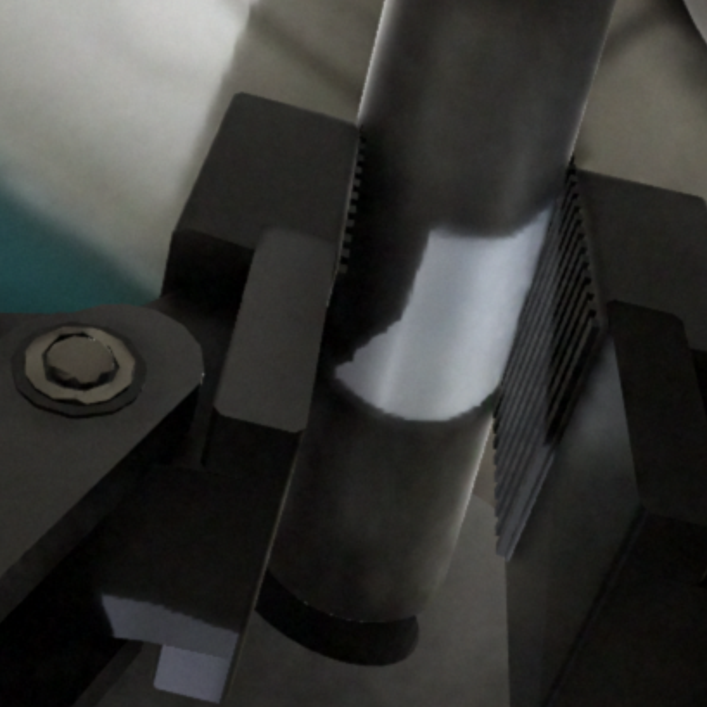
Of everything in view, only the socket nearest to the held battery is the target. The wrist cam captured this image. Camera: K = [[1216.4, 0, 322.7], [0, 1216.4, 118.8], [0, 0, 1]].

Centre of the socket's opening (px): (325, 593)
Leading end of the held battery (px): (350, 558)
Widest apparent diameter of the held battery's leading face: 191 px
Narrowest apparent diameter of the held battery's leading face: 119 px
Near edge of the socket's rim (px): (301, 646)
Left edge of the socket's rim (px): (235, 546)
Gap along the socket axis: 3.1 mm
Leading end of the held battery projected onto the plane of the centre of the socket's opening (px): (333, 595)
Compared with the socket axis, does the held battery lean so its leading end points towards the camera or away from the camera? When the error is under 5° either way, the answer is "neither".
Away
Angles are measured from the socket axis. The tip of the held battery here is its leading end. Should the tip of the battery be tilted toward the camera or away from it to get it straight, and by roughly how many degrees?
Toward the camera, 9°
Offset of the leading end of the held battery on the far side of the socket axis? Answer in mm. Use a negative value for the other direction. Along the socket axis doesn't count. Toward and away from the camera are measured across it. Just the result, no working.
0.2
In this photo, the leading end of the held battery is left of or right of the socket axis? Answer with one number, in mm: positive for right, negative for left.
0.6
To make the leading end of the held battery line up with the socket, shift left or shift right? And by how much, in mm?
0.6 mm left
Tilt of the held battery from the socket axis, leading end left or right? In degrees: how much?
8° right
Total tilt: 12°
